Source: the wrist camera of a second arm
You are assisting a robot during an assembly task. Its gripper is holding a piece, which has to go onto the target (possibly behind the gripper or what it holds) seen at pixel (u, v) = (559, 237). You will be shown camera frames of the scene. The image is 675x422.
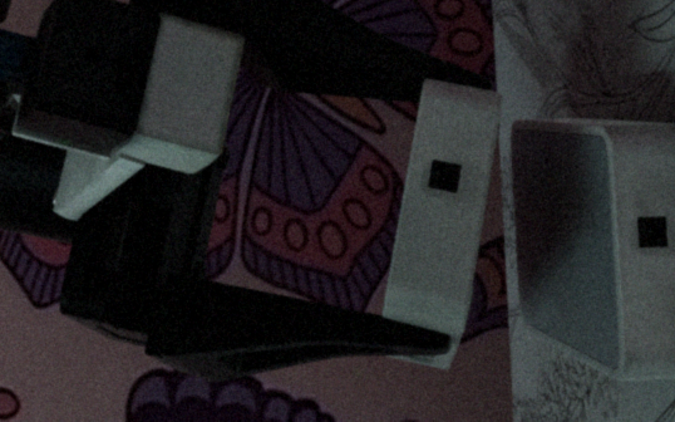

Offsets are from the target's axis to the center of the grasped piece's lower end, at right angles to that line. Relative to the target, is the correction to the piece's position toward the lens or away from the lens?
Toward the lens

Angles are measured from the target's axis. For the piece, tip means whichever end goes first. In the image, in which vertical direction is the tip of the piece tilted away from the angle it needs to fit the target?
Down

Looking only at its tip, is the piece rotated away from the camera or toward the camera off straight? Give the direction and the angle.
Toward the camera, 11.8°

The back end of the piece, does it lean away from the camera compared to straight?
Yes

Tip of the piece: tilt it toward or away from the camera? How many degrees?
Away, 11.8°
